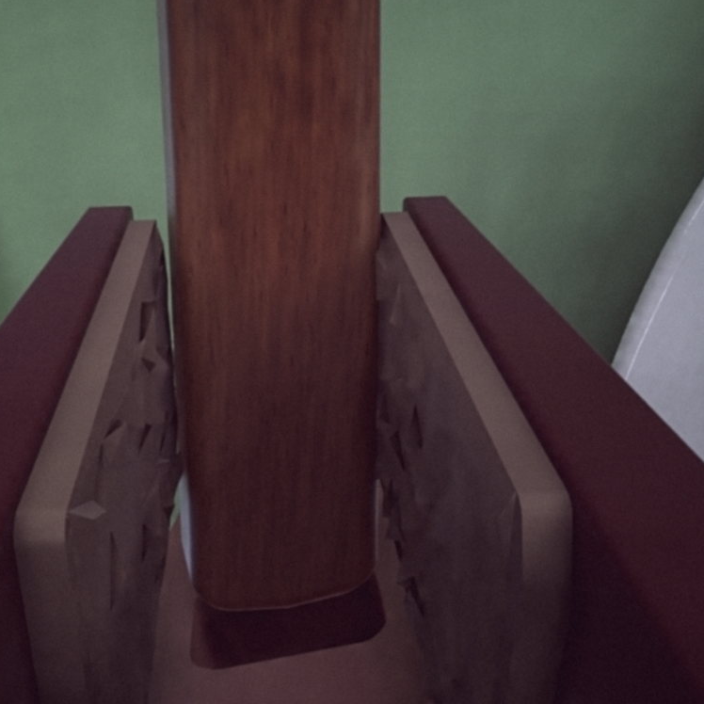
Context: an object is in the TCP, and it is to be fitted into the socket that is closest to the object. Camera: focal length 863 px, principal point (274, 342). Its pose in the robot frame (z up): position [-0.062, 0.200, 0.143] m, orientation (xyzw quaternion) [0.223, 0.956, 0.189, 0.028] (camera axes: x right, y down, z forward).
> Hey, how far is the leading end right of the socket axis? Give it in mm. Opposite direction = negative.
0
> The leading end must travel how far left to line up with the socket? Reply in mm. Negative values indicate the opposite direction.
0
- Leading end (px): (280, 583)
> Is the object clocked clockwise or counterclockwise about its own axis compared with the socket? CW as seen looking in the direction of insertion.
Counterclockwise
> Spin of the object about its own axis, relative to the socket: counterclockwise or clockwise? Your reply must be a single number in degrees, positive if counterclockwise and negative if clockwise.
11
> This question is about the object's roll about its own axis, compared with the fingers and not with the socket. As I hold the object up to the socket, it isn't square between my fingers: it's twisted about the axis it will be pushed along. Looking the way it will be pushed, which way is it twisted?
Counterclockwise
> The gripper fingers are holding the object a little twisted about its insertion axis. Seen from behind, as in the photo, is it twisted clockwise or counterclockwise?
Counterclockwise
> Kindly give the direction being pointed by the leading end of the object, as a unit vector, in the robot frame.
[0.41, 0.91, -0.01]
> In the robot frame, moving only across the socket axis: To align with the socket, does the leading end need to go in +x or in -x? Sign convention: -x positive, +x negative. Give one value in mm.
0
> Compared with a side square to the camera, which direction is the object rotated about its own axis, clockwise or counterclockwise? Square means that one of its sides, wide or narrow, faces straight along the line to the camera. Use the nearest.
Counterclockwise
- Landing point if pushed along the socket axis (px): (288, 616)
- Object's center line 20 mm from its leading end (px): (274, 388)
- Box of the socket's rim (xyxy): [187, 555, 390, 675]
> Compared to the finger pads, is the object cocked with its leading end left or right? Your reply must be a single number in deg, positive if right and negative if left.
0
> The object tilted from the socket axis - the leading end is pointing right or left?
Left
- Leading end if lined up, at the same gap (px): (277, 579)
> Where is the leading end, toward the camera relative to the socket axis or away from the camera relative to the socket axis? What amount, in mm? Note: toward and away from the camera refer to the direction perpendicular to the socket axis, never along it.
1 mm toward
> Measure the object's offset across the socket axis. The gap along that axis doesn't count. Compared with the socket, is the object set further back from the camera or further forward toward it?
Further forward
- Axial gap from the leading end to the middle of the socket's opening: 4 mm
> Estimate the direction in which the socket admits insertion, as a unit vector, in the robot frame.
[0.24, 0.97, 0.00]
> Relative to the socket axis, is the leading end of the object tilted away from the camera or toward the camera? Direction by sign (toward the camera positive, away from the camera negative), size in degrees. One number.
-2
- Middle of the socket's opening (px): (285, 611)
